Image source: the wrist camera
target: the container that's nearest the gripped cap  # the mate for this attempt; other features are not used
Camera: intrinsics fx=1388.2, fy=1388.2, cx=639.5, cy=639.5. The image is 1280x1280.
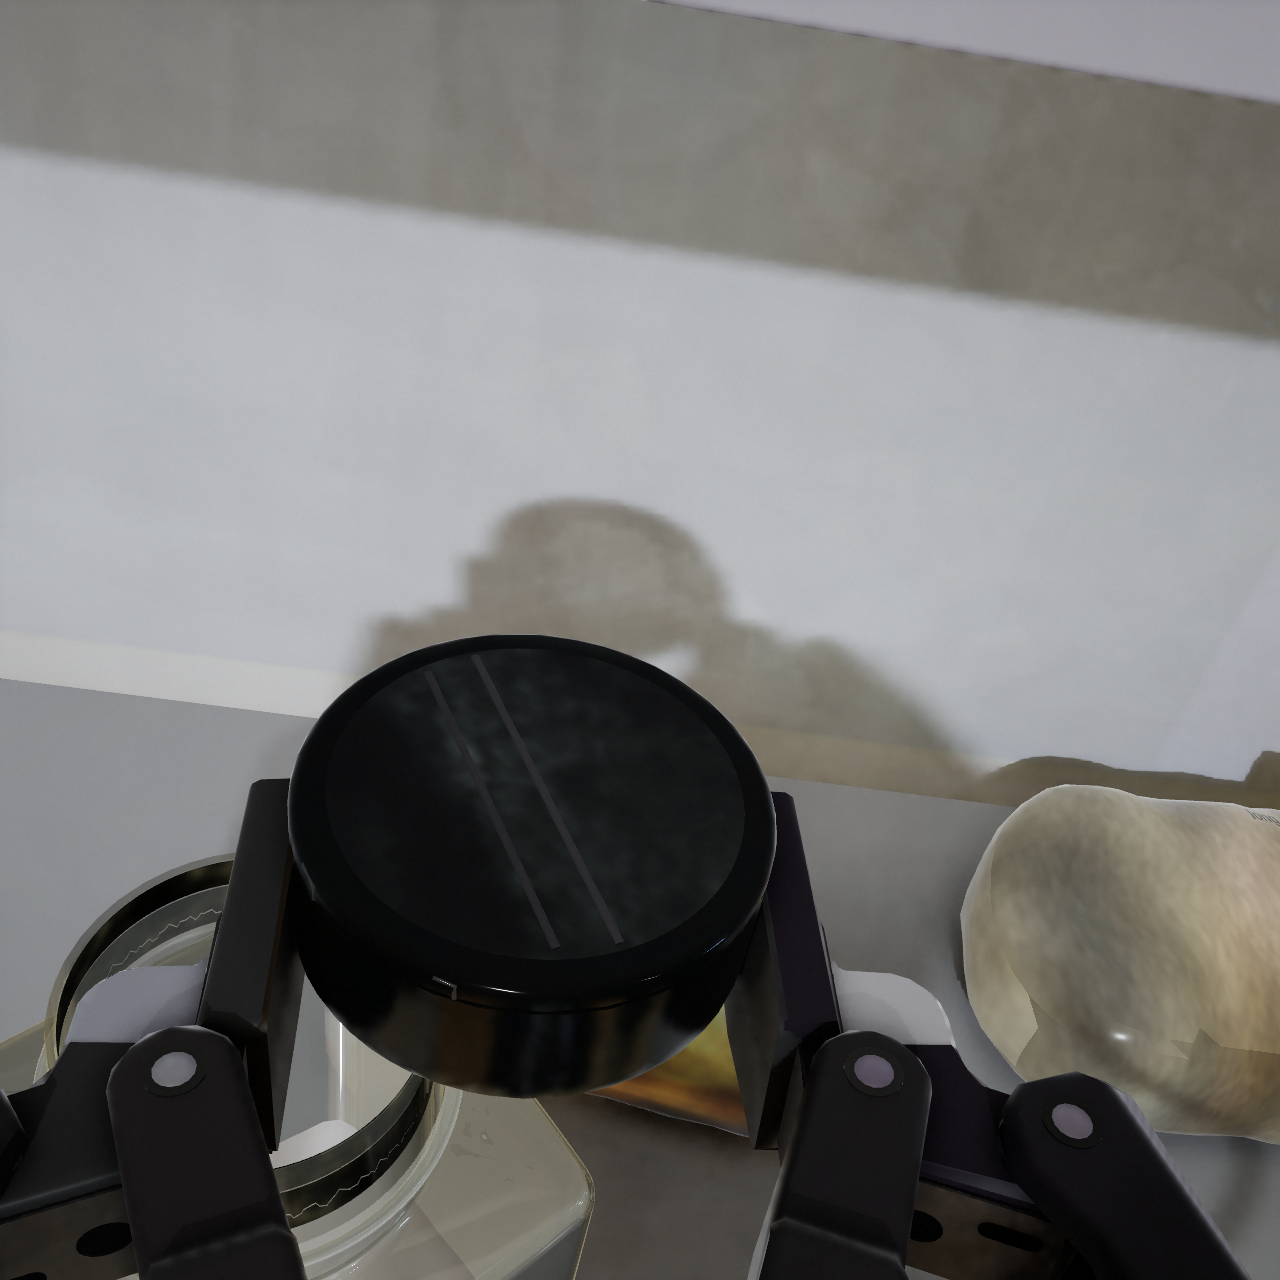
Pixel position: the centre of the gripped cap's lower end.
[523, 897]

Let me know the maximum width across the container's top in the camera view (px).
406 px

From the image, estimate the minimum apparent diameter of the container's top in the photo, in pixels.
328 px

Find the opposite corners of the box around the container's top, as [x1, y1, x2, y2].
[44, 850, 444, 1185]

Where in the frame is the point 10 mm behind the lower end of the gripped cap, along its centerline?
[531, 842]

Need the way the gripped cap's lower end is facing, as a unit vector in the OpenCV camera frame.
[-0.15, 0.75, 0.64]

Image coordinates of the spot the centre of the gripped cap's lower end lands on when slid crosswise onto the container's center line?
[243, 899]

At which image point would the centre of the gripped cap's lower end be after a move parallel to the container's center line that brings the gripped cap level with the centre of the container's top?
[509, 995]

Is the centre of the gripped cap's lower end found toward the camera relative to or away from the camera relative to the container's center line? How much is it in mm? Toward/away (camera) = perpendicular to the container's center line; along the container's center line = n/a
away, 0.5 mm

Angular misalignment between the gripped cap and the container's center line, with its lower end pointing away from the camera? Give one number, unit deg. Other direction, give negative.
-1
